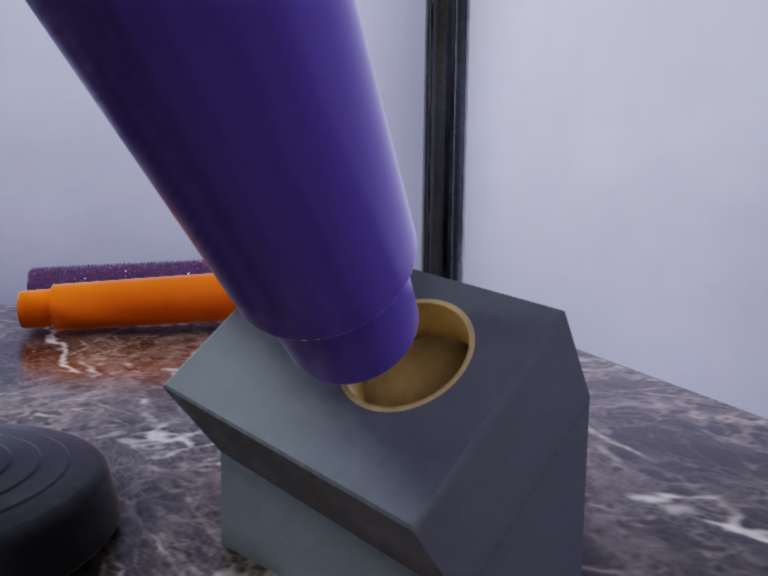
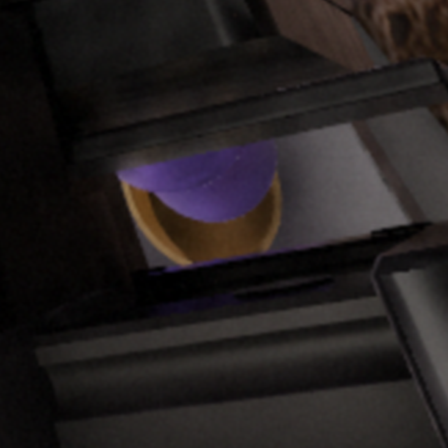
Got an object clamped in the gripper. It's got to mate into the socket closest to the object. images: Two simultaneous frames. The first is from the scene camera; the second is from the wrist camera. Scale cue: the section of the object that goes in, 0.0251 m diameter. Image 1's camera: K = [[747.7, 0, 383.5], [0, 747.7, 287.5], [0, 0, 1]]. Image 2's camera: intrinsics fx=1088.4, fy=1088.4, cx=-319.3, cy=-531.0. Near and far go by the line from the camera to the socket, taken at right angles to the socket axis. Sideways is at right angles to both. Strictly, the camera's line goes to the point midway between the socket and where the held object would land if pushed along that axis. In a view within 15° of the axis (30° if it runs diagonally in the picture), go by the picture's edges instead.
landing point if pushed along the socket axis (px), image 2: [232, 161]
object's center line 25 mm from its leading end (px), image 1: [314, 241]
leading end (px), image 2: [205, 147]

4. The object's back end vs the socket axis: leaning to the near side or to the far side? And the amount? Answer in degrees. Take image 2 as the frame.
8° to the far side
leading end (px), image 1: [353, 327]

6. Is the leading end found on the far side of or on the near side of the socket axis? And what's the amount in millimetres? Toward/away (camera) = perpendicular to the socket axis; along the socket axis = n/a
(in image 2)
5 mm to the near side
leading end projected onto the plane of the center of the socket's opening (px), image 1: [384, 380]
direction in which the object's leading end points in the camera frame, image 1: [0.21, 0.57, 0.79]
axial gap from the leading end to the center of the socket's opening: 16 mm
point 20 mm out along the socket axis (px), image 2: [162, 163]

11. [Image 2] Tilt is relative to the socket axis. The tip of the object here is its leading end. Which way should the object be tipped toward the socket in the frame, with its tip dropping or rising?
rising
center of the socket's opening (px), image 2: [197, 180]
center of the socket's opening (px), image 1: [405, 352]

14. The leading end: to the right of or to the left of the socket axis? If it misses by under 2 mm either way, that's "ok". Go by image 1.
left

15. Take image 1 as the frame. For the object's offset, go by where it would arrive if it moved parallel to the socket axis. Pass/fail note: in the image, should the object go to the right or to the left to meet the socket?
To the right

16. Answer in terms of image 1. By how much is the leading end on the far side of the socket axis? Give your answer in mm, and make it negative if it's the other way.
-4

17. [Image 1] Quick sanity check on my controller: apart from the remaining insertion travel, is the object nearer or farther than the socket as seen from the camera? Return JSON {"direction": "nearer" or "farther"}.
{"direction": "nearer"}
